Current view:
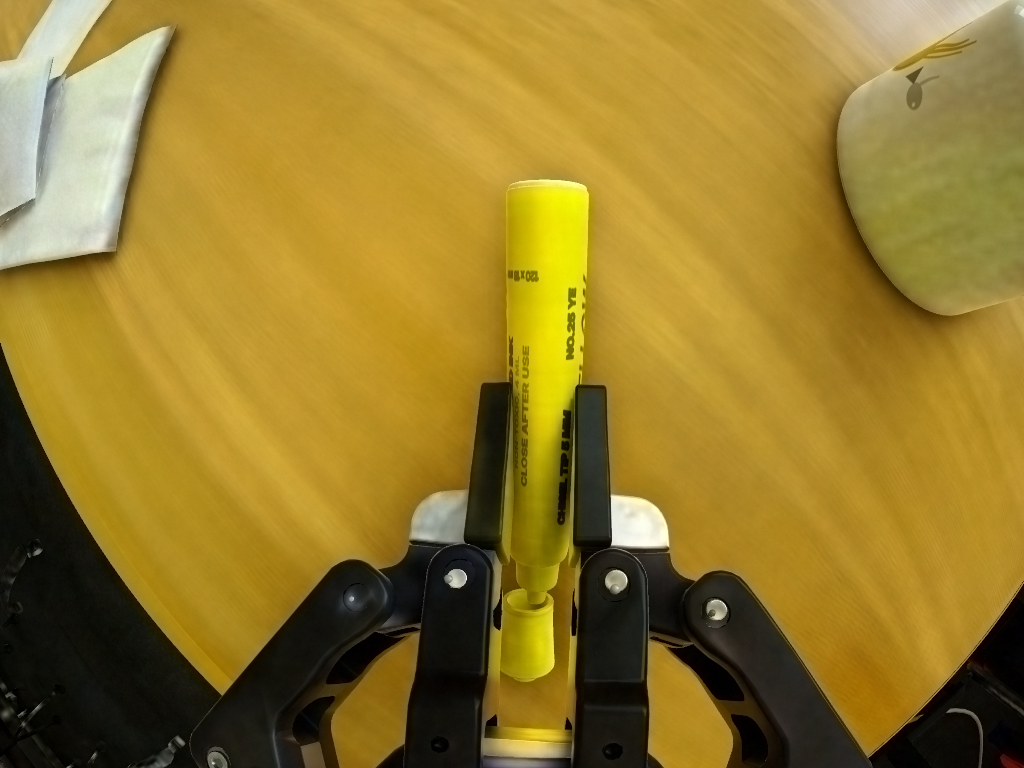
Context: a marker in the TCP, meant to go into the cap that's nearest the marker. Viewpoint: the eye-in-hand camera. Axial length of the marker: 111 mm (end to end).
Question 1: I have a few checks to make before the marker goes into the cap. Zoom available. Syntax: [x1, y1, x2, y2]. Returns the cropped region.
[470, 510, 620, 660]
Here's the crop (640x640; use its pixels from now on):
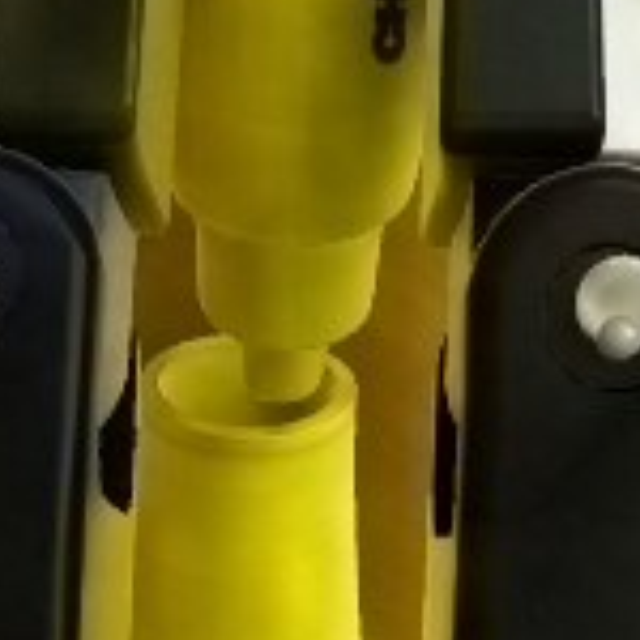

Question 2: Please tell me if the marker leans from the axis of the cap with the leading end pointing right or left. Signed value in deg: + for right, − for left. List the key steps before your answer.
Leading end at (280, 400)
20 mm back along its center line: (291, 164)
If it were straight, that would be at (292, 137)
The difference has a component of 0.4 px left
At about 15.75 px/mm, that's 0.4 / 15.75 = 0.0 mm
Its tail end leans asin(0.0 / 20) = 0° that way
So: 0

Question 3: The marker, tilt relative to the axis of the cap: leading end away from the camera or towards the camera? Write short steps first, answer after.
If it were straight, the marker would be seen about 60° from end-on
It's seen about 49° from end-on
Its tail end leans 60 - 49 = 11° towards the camera, so its leading end points away from the camera
So: away

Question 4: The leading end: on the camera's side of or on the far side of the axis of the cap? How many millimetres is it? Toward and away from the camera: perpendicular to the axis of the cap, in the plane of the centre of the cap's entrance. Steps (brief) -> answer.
Leading end at (280, 400), cap at (247, 383)
Gap along the axis ≈ 1.7 mm
Pushed straight in, it lands at (279, 421)
Its miss has a component of 37.0 px towards the camera
Scale that way ≈ 7.1 px/mm
Offset = 37.0 / 7.1 = 5.2 mm
So: camera's side, 5.2 mm

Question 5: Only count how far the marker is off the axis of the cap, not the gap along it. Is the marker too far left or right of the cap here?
right

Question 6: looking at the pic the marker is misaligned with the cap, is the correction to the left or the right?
to the left
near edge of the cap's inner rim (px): (245, 427)
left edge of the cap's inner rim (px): (159, 379)
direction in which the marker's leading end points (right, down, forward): [-0.01, 0.97, 0.25]
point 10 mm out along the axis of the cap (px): (252, 260)
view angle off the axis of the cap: 60°
